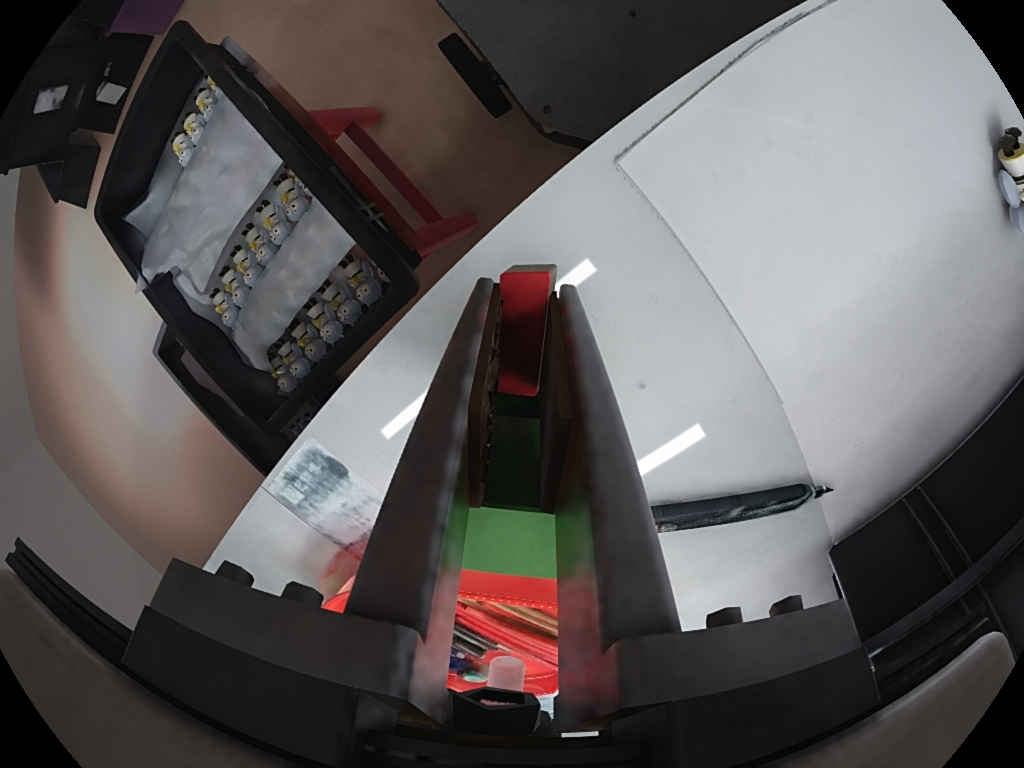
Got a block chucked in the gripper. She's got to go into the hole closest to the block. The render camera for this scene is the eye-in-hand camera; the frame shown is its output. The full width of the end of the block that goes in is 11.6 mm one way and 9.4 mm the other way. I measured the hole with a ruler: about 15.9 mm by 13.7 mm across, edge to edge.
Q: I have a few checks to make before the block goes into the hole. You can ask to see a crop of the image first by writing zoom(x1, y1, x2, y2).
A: zoom(410, 220, 660, 470)
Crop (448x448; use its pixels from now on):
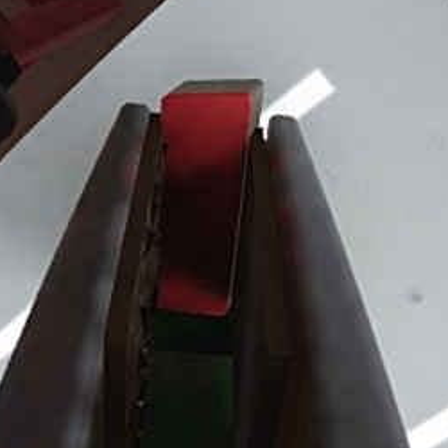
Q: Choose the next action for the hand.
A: Twist the block 12 deg anticlockwise, as seen from its back end. Then push it straight in.
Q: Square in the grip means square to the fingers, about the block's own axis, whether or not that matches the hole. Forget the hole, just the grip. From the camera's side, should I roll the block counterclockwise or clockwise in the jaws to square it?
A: counterclockwise
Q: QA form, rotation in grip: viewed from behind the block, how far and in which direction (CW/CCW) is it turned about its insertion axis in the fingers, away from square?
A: 15° CW
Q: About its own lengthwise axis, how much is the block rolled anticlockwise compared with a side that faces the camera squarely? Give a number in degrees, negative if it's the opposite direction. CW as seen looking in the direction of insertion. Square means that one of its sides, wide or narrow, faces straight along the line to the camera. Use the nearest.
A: -14
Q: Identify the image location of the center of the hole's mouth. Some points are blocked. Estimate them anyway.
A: (196, 328)
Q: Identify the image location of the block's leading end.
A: (197, 299)
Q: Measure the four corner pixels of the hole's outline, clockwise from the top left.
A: (151, 301), (247, 309), (245, 358), (139, 348)
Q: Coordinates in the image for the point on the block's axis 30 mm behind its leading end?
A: (209, 110)
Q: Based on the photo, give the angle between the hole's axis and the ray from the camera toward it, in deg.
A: 57 deg
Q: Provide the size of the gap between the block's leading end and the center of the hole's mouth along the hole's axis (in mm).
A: 5 mm
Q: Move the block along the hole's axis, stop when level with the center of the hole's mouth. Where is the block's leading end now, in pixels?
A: (195, 327)
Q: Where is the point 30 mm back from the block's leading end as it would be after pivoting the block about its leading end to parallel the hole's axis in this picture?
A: (209, 109)
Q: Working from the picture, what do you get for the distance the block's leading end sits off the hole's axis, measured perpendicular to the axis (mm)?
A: 0 mm
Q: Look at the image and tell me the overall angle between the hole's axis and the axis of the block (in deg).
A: 0 deg
